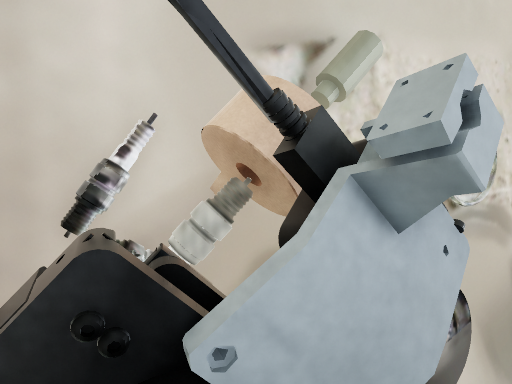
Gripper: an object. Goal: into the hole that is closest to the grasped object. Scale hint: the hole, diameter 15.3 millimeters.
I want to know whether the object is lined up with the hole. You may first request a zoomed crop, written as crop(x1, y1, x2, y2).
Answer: crop(170, 140, 300, 270)
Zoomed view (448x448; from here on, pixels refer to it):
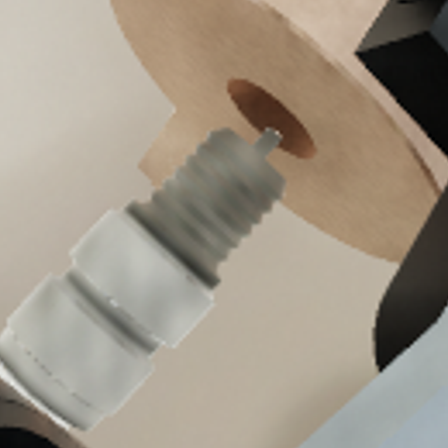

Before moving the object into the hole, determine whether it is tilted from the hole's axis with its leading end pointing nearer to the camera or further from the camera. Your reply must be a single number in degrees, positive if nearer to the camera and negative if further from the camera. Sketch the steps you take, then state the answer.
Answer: If it were straight, the object would be seen about 72° from end-on
It's seen about 85° from end-on
Its tail end leans 85 - 72 = 13° further from the camera, so its leading end points nearer to the camera
Final answer: 13

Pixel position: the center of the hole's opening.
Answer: [271, 119]

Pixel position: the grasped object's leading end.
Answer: [277, 130]

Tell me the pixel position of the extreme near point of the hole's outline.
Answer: [283, 104]

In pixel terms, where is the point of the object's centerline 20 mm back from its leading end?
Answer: [174, 243]

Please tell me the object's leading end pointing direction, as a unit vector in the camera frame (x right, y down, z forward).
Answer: [0.67, -0.74, 0.07]

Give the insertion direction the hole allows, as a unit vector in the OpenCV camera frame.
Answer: [0.63, -0.72, 0.30]

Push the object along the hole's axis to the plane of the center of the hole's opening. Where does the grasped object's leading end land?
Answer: [283, 124]

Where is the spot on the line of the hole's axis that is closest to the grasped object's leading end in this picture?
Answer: [265, 125]
